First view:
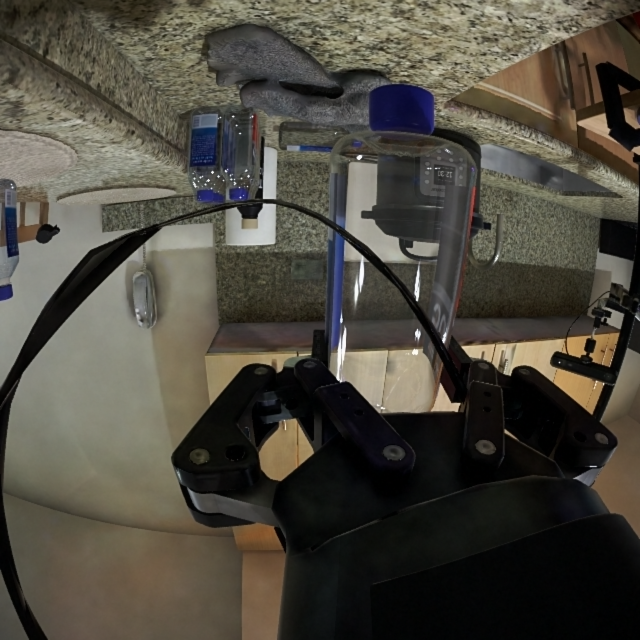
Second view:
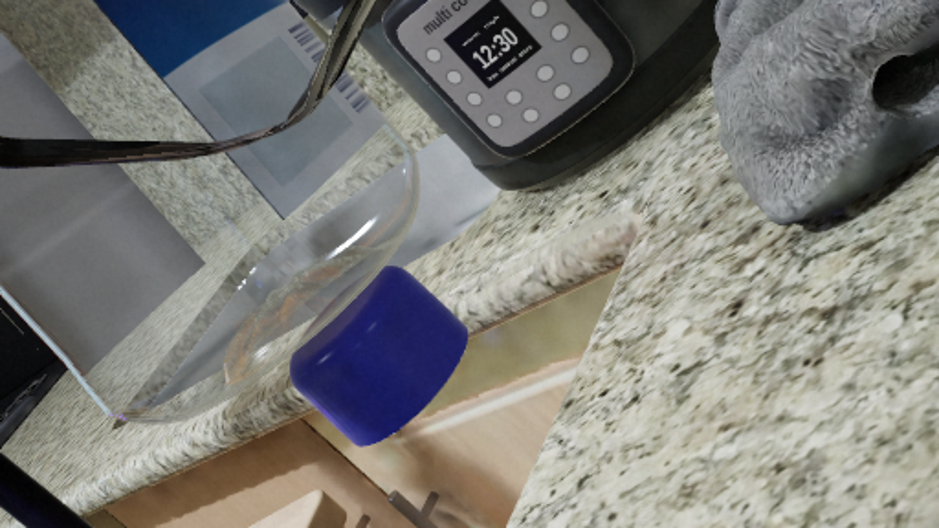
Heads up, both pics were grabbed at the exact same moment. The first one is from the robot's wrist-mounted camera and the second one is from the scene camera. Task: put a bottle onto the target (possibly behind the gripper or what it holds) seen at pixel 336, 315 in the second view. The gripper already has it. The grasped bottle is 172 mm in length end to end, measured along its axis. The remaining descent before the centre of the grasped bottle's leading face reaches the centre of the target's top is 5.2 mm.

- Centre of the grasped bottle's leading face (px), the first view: (402, 139)
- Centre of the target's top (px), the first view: (401, 134)
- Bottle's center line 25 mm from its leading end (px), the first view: (399, 193)
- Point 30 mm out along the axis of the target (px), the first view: (400, 194)
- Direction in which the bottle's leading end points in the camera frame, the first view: [0.02, -0.90, -0.43]
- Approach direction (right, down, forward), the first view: [0.03, -0.95, -0.30]
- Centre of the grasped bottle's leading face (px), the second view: (304, 320)
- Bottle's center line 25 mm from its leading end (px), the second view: (212, 215)
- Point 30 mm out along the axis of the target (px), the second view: (218, 204)
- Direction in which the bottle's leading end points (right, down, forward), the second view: [0.63, 0.76, 0.18]
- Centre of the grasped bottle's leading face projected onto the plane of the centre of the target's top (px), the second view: (325, 339)
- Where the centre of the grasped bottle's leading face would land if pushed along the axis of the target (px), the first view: (402, 129)
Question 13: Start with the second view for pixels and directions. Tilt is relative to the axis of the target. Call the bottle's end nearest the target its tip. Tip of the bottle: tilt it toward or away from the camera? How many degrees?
Away, 6°
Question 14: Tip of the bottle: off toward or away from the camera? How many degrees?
Toward, 6°
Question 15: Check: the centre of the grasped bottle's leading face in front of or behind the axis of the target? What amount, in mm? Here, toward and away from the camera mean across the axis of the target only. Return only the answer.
In front, 7 mm
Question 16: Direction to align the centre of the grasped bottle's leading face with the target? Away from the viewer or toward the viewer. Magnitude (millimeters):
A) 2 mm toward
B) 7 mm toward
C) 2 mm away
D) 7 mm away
D
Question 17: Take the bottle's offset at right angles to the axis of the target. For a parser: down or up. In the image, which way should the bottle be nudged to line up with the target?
up
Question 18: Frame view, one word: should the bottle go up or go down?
up
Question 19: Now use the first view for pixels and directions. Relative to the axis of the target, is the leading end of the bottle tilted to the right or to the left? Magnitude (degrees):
Right, 2°
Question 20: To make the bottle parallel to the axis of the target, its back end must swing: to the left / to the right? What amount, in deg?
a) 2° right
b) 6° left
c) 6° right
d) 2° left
a
